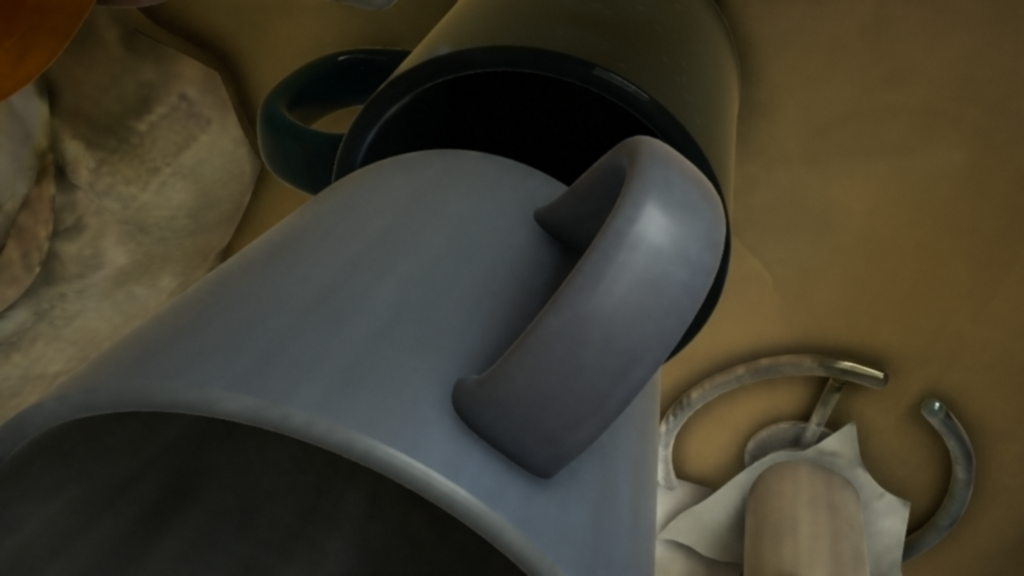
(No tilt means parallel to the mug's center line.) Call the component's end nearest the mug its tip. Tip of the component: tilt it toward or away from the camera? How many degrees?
Toward, 7°
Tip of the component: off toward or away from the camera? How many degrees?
Away, 7°
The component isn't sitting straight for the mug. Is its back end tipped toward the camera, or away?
Toward
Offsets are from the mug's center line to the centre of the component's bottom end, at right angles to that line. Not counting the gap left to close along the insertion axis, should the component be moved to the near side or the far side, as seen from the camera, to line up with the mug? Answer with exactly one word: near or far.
far
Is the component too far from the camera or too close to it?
Too close to the camera, by 1 mm.
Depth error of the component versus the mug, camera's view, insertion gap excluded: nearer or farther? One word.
nearer
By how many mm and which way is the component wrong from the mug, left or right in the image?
4 mm left
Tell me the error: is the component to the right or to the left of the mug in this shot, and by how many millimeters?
To the left, 4 millimeters
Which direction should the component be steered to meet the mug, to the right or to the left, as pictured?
It should be steered to the right.
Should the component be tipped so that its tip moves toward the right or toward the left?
Its tip should move toward the left.
